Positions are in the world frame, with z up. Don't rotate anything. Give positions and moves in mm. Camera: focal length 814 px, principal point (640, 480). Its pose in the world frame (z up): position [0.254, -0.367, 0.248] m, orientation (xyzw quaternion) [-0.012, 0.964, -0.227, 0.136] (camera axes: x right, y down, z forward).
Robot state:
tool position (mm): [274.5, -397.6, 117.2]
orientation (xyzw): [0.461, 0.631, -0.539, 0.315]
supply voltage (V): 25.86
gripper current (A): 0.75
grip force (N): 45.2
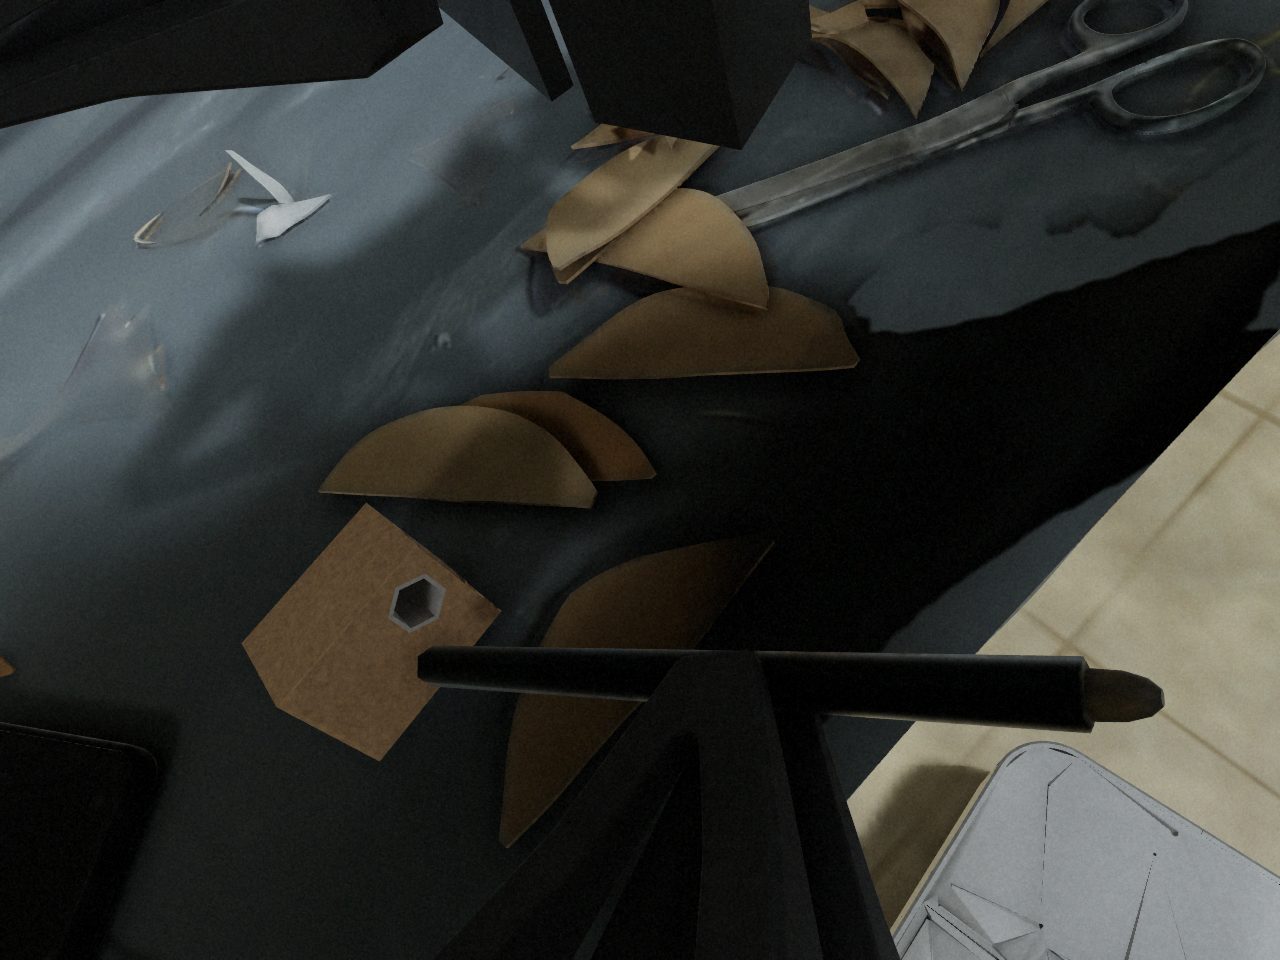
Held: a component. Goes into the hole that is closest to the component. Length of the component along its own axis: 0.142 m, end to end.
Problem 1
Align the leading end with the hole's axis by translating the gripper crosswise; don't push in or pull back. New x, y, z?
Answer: [271.6, -406.0, 122.6]
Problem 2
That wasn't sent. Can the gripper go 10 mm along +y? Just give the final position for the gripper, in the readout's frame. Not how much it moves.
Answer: [274.5, -387.6, 117.2]
